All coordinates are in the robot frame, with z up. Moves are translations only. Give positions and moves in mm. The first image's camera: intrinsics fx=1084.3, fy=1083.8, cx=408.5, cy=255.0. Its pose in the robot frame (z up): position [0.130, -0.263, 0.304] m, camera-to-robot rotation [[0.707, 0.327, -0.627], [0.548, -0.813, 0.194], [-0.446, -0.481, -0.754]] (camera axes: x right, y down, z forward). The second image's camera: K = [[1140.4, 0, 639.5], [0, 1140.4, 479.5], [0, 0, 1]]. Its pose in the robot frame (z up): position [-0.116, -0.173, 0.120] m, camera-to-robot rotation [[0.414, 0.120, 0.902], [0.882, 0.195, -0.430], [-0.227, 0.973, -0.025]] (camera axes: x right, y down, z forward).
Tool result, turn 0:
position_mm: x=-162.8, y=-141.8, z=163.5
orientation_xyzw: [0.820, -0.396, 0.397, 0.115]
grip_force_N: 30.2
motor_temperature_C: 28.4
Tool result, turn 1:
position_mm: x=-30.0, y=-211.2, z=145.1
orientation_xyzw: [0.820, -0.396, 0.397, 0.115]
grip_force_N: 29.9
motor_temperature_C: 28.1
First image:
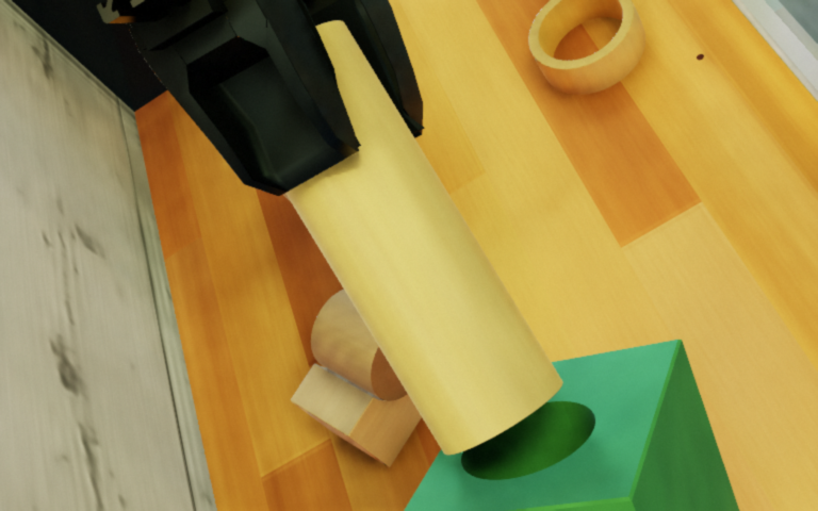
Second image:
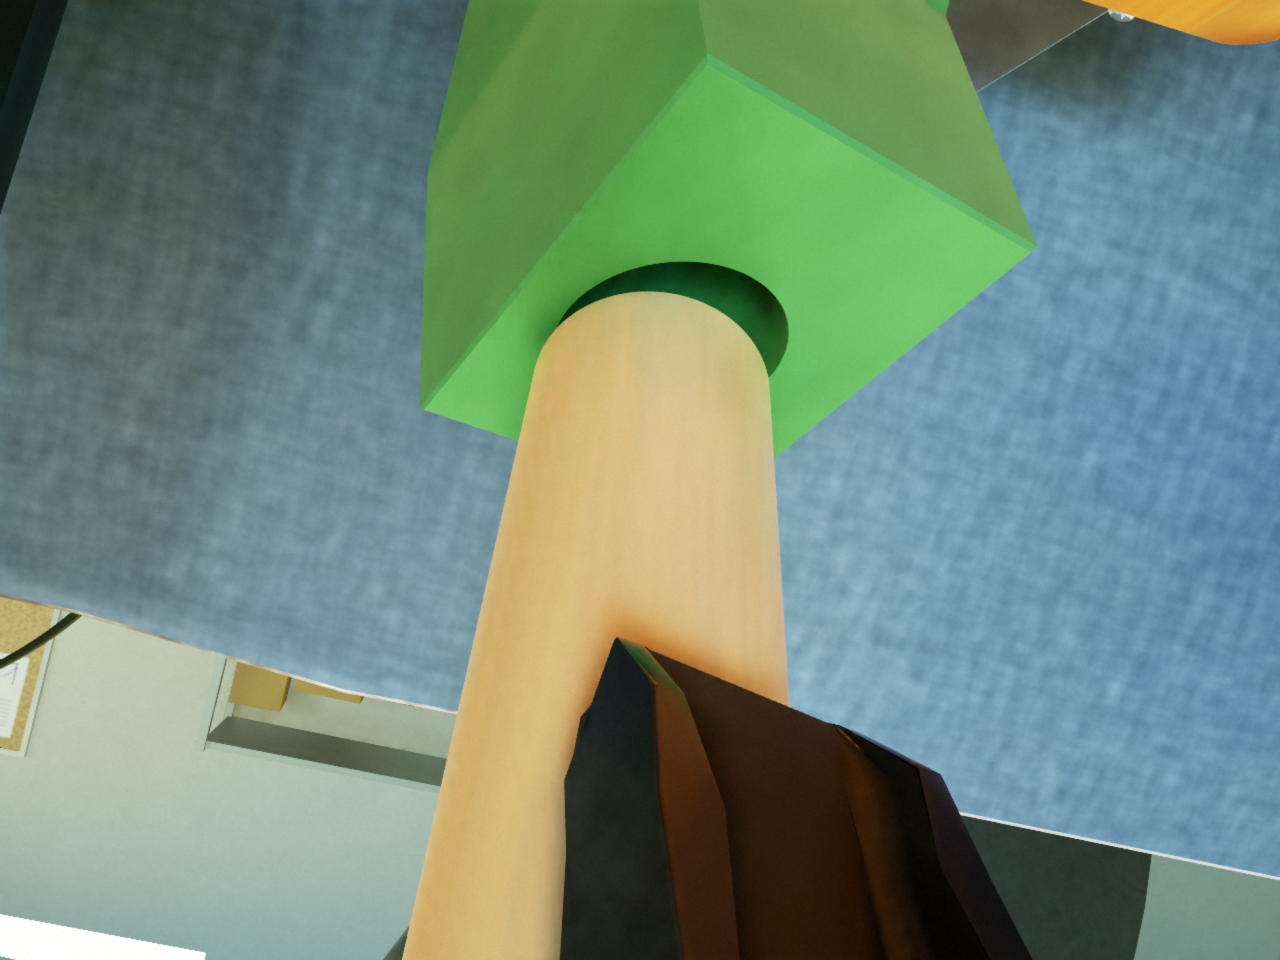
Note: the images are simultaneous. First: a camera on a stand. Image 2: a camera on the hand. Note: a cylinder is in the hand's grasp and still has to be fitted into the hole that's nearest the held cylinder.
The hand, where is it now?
x=-30.0, y=-211.2, z=145.1

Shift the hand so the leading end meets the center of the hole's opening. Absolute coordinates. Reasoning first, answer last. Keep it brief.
Now at x=-30.0, y=-211.2, z=145.1
Move by x=3.8, y=-0.6, z=-6.8
x: -30.0 + 3.8 = -26.2
y: -211.2 - 0.6 = -211.8
z: 145.1 - 6.8 = 138.3
Answer: x=-26.2, y=-211.8, z=138.3
